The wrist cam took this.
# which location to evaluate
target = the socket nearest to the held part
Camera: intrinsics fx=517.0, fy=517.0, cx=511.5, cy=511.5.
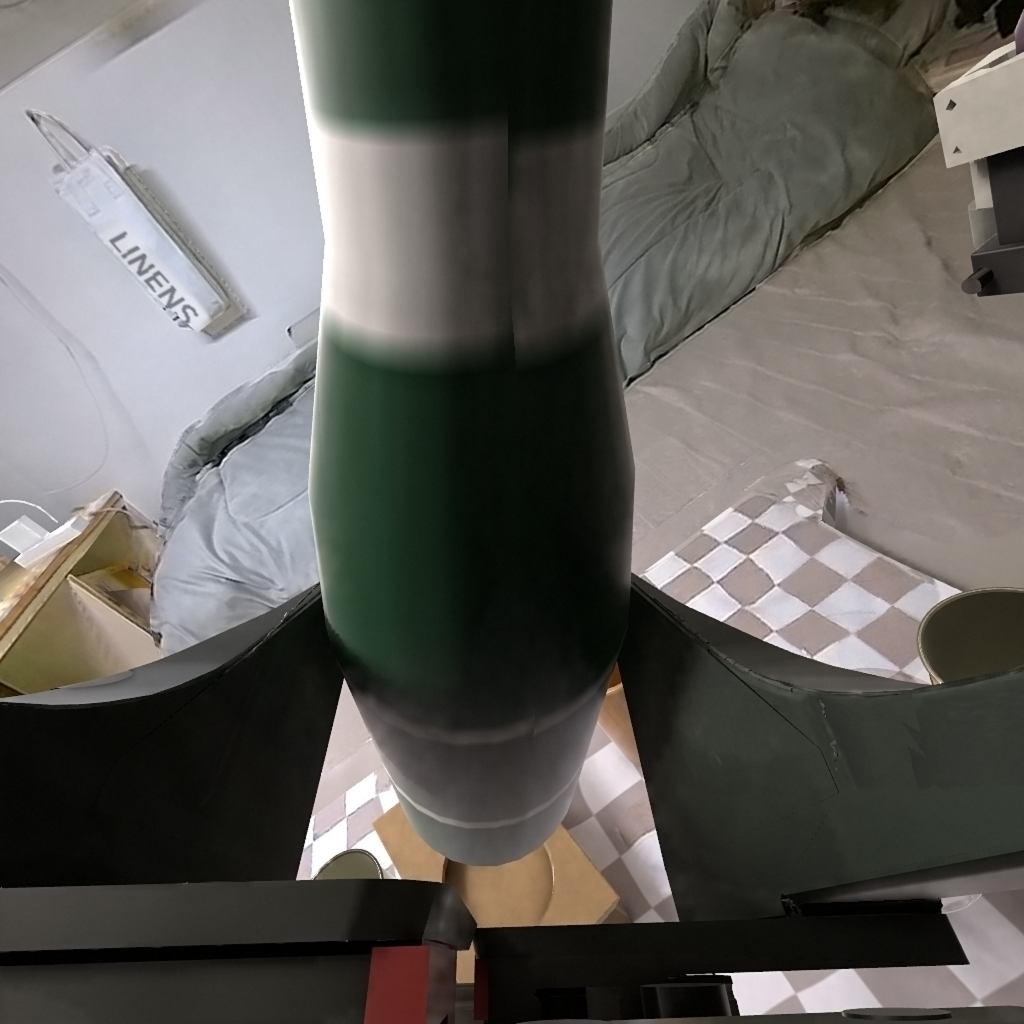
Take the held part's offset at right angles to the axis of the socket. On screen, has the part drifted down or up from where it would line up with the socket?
Down
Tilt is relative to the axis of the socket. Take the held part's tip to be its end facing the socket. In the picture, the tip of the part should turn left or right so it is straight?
right
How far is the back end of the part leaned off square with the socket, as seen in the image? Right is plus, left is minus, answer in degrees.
2°
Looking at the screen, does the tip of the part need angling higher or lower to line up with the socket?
Lower
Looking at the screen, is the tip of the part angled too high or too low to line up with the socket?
Too high
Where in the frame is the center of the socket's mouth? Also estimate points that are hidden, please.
(498, 872)
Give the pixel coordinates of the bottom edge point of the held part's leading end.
(484, 867)
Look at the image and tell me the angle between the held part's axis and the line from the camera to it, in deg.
19 degrees
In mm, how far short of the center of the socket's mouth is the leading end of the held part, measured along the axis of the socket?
Can't tell exactly from nearly end-on: about 172 to 214 mm. A side view would settle it.
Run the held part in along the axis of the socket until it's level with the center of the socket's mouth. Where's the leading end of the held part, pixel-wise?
(500, 880)
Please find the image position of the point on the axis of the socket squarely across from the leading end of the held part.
(484, 749)
